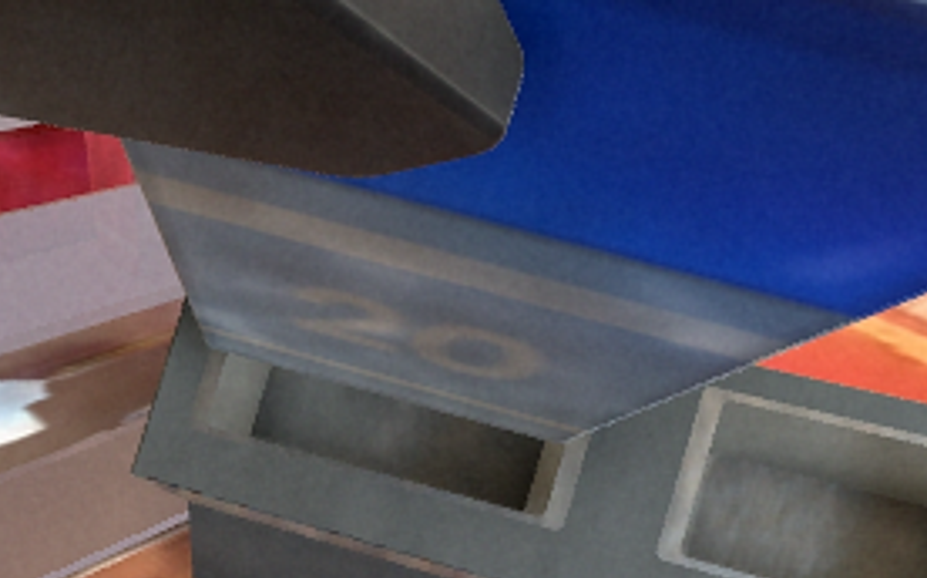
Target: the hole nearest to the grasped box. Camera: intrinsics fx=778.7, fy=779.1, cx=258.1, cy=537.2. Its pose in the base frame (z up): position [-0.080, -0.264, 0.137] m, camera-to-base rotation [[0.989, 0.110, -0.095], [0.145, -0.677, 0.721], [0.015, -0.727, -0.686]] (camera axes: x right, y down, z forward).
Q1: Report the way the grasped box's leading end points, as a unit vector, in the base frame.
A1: [-0.05, 0.71, -0.70]
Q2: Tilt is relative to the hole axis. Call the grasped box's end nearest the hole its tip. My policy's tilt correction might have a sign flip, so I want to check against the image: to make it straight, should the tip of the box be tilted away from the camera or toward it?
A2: The tip should be tilted toward the camera.
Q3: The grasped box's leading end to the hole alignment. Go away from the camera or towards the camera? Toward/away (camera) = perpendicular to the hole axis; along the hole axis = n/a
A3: Towards
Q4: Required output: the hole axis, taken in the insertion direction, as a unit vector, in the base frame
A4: [0.10, 0.68, -0.73]
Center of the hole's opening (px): [388, 397]
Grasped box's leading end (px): [403, 322]
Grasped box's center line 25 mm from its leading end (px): [433, 257]
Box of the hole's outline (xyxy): [205, 287, 588, 518]
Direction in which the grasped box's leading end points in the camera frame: [0.05, 0.02, 1.00]
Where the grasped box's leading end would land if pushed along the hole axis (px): [403, 348]
